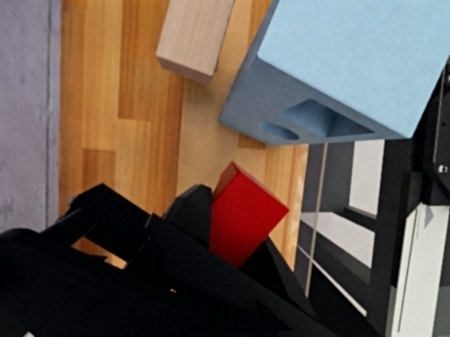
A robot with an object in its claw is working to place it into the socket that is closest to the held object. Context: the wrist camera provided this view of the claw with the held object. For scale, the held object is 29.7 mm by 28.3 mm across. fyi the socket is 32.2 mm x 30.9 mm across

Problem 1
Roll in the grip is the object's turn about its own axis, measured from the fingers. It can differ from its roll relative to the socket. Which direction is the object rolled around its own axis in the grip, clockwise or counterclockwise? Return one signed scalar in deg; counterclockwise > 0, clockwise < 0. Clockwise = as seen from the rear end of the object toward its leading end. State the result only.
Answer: -1
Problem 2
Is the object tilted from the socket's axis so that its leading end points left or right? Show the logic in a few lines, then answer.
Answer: Leading end at [258, 182]
30 mm back along its center line: [220, 226]
If it were straight, that would be at [234, 236]
The difference has a component of 16.9 px left
At about 1.96 px/mm, that's 16.9 / 1.96 = 8.6 mm
Its rear end leans asin(8.6 / 30) = 17° that way, so its leading end points right
Answer: Right
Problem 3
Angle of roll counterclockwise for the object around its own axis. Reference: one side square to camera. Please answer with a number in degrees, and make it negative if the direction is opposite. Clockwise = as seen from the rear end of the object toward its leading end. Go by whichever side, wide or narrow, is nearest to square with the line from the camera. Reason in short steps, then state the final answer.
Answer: Across its leading end, its midline runs from [235, 164] to [279, 199]
Square to the camera, that would run from [235, 163] to [281, 202]
So it's rolled about 21° clockwise
Answer: -21
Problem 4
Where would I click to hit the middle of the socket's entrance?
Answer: [319, 121]
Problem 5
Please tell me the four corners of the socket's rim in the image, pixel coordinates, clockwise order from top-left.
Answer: [276, 113], [310, 98], [376, 132], [325, 137]
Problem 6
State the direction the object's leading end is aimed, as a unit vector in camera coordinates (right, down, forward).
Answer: [0.63, -0.77, -0.11]
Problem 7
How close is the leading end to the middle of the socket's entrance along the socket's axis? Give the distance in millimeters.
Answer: 38.0 mm
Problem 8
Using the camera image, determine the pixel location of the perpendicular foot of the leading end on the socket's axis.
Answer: [287, 195]
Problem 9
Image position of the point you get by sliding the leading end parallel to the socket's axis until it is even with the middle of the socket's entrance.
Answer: [288, 111]
